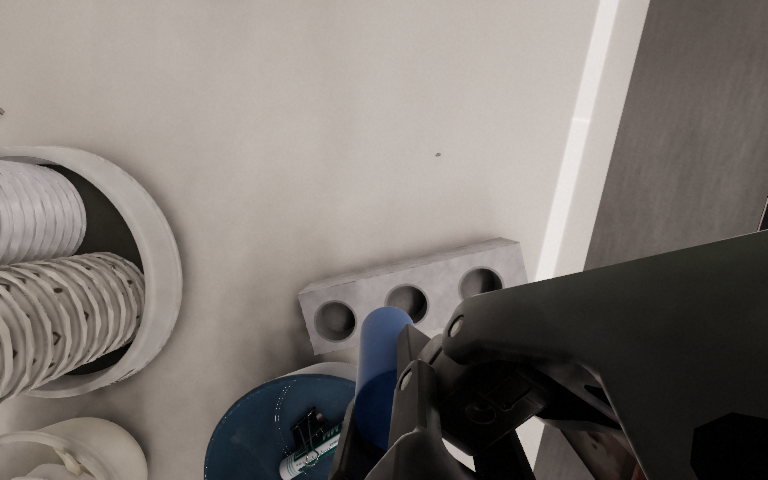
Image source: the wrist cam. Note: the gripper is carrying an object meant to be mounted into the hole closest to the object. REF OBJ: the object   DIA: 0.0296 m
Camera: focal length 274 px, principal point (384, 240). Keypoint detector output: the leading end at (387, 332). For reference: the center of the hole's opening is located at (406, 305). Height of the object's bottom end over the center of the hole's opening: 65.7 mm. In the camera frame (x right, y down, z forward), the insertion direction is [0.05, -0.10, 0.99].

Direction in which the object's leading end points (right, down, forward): [-0.05, -0.10, 0.99]
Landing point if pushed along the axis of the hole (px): (391, 295)

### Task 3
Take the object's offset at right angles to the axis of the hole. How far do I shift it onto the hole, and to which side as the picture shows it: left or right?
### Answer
12 mm to the right
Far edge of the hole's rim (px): (406, 325)

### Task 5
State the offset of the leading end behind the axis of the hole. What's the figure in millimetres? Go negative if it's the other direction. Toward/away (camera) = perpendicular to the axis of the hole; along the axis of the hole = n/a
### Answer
-8

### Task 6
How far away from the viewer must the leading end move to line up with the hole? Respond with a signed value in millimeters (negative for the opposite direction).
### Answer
+8
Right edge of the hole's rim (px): (427, 305)
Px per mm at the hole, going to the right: 1.3

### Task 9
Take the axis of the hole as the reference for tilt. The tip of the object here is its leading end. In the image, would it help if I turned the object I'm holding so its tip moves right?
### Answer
Yes

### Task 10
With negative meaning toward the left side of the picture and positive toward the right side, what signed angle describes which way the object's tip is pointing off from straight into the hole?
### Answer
-6°
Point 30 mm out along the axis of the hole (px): (408, 320)
